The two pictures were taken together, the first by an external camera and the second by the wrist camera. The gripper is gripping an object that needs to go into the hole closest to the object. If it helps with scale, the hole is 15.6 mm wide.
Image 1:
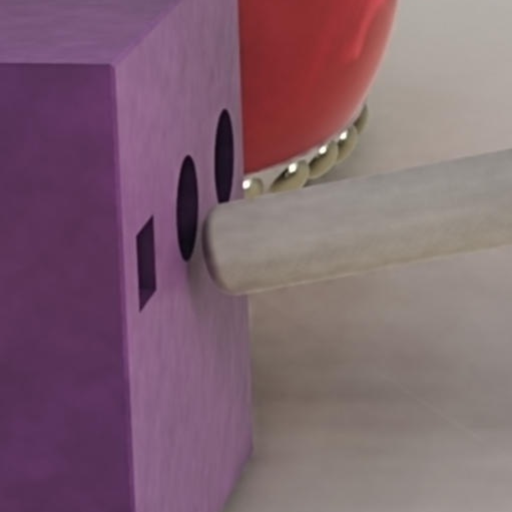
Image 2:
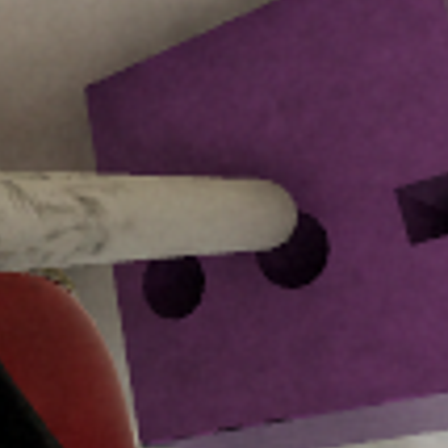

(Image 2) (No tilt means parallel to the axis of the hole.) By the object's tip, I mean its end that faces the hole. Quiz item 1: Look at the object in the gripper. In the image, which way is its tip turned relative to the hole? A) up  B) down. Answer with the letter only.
A
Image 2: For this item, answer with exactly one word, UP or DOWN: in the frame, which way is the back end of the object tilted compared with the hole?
DOWN
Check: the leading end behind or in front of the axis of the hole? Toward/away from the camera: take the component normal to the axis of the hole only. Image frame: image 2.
behind
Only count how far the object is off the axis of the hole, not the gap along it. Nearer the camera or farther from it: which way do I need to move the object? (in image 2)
Nearer the camera.
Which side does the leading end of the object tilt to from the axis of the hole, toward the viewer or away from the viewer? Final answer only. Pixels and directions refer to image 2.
away
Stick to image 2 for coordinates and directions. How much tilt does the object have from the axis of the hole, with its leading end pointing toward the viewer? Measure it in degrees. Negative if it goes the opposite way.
-9
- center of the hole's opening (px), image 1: [187, 208]
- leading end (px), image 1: [212, 252]
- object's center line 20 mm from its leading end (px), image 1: [341, 228]
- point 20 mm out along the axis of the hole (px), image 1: [322, 210]
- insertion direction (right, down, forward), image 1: [-0.99, -0.02, 0.16]
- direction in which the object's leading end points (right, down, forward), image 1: [-0.95, 0.17, 0.27]
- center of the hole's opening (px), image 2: [291, 248]
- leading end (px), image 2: [267, 214]
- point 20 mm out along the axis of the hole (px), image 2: [237, 231]
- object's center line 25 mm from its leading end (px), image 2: [210, 215]
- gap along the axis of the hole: 3 mm
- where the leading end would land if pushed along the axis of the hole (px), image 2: [275, 216]
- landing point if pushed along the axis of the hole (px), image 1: [191, 251]
